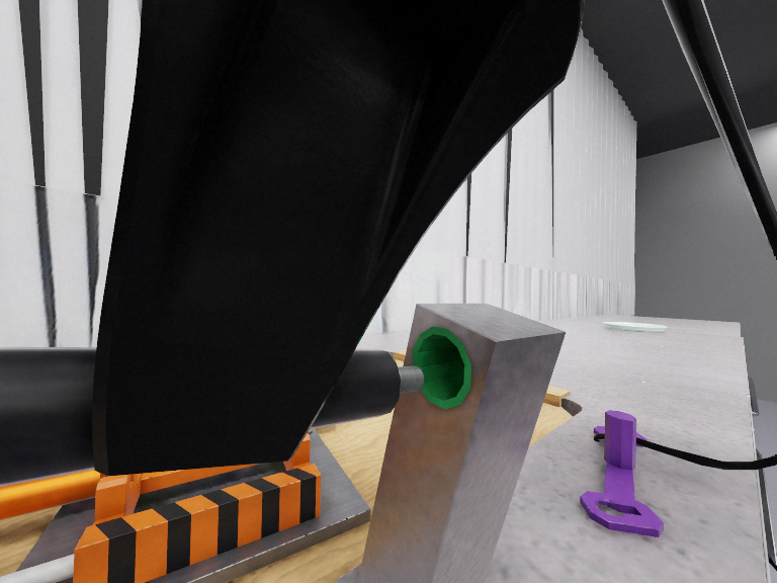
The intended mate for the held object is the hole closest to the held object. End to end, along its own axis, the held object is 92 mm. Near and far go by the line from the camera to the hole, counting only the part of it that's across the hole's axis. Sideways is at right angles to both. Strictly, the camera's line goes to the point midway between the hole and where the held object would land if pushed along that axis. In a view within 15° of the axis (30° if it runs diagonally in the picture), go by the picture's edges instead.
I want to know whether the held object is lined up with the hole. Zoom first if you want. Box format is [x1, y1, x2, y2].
[270, 210, 520, 460]
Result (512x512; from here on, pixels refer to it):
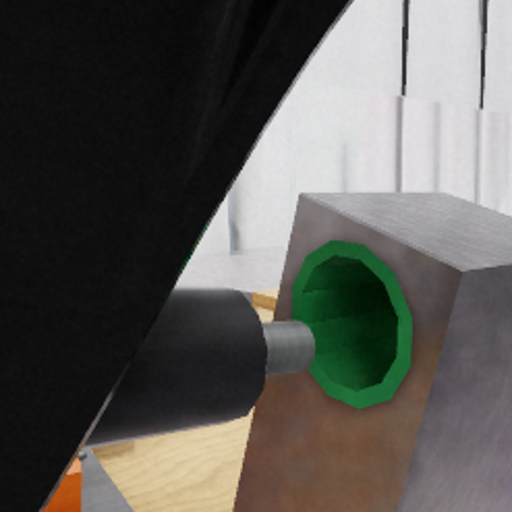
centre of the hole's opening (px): (345, 321)
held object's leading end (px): (298, 345)
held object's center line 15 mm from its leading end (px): (200, 354)
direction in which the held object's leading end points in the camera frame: [0.76, 0.13, 0.64]
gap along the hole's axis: 8 mm
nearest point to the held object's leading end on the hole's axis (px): (300, 330)
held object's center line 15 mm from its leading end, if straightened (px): (195, 367)
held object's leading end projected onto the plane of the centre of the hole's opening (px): (344, 336)

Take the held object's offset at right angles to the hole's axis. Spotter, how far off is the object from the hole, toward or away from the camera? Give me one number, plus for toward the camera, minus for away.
-1 mm

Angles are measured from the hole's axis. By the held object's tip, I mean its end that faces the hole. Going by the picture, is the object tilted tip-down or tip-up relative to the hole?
tip-down

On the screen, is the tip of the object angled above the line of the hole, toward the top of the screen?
No

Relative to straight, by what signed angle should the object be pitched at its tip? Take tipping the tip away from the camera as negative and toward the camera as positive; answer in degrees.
+5°

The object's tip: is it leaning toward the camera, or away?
away

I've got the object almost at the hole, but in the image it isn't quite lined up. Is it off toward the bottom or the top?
bottom

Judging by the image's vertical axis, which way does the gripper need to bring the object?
Up
